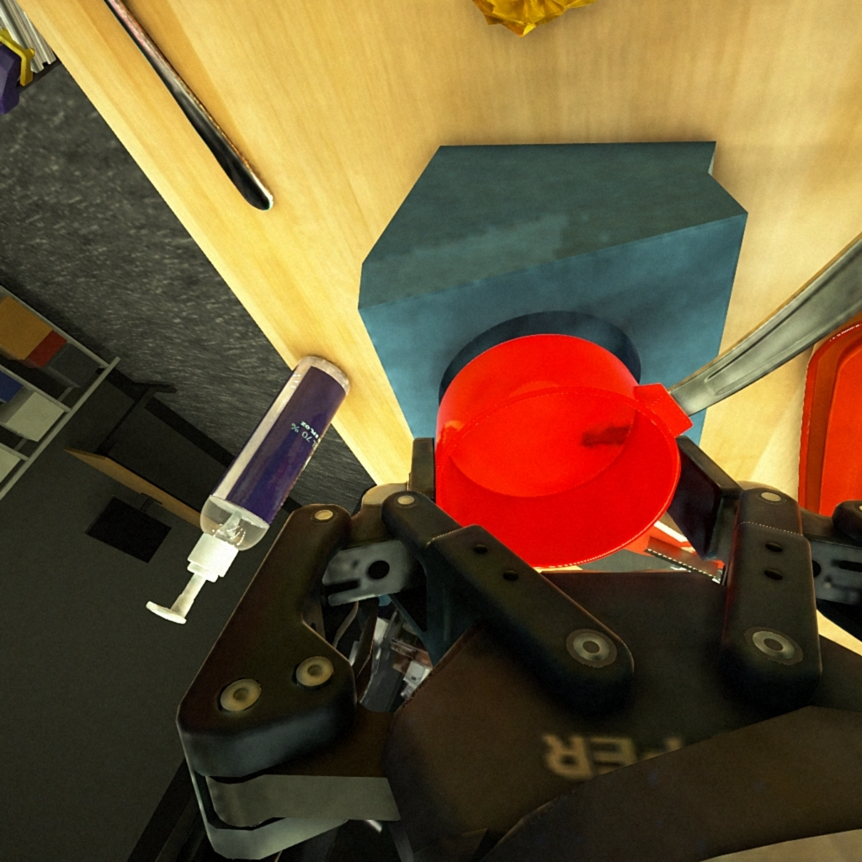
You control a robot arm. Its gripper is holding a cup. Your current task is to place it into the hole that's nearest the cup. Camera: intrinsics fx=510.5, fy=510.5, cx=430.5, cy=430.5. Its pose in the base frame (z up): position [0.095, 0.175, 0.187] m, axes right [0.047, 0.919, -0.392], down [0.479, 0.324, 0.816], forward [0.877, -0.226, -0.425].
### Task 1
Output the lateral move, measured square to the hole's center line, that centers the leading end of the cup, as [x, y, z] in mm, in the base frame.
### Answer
[0.1, 2.9, -1.4]
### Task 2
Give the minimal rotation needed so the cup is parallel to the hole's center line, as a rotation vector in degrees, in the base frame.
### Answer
[-3, 10, -6]
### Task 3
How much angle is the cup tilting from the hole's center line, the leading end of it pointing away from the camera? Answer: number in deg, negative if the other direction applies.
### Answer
12
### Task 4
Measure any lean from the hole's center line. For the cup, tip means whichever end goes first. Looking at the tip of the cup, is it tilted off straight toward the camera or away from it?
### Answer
Away
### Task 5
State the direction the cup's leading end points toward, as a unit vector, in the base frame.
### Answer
[0.43, -0.36, -0.83]
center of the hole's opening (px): [537, 395]
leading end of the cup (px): [536, 422]
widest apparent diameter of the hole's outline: 206 px
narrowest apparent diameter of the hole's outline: 142 px
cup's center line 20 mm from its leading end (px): [545, 458]
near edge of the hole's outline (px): [519, 316]
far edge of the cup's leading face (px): [554, 492]
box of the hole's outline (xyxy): [438, 310, 640, 457]
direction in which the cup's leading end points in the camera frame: [0.02, -0.59, 0.81]
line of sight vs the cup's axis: 37 degrees
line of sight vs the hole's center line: 46 degrees
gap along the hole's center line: 14.1 mm
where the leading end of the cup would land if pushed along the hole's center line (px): [529, 395]
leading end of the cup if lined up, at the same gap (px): [545, 422]
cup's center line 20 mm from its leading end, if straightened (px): [546, 467]
